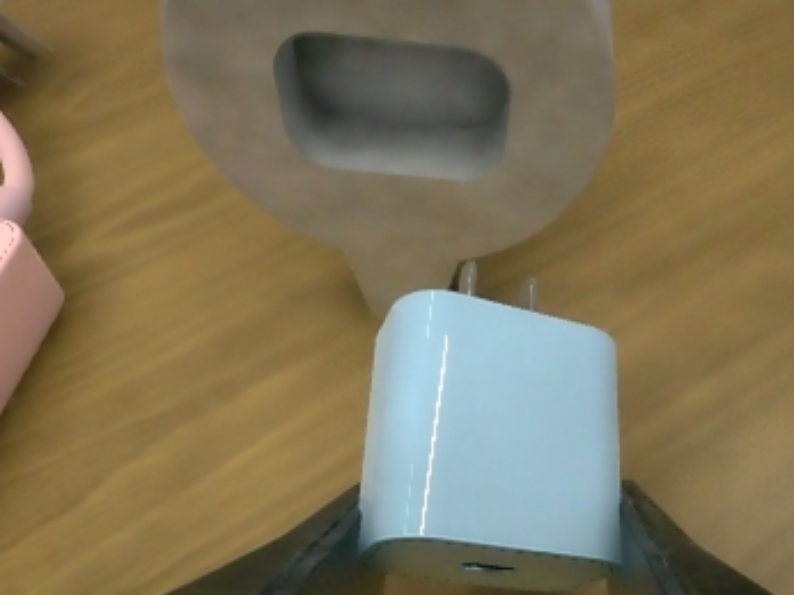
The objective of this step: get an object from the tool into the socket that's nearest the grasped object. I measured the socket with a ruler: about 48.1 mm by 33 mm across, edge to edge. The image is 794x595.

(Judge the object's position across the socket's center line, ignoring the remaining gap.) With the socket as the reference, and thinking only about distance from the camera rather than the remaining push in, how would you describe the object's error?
Further from the camera than the target
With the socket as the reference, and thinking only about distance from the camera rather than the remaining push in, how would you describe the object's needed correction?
Closer to the camera
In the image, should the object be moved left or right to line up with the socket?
Left
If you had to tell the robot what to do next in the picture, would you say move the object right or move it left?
I'd say move it left.
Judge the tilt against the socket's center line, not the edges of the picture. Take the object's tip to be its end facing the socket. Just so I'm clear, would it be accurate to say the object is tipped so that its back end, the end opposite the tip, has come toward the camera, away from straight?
No
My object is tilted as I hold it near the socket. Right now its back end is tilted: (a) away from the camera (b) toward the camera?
a
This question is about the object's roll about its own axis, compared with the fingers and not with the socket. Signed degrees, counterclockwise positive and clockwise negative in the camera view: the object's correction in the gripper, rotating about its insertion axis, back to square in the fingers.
24°
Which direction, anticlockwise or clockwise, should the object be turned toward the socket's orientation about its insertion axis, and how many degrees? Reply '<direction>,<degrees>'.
anticlockwise,18
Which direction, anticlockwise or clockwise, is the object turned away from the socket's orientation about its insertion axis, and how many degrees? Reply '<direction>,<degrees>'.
clockwise,18
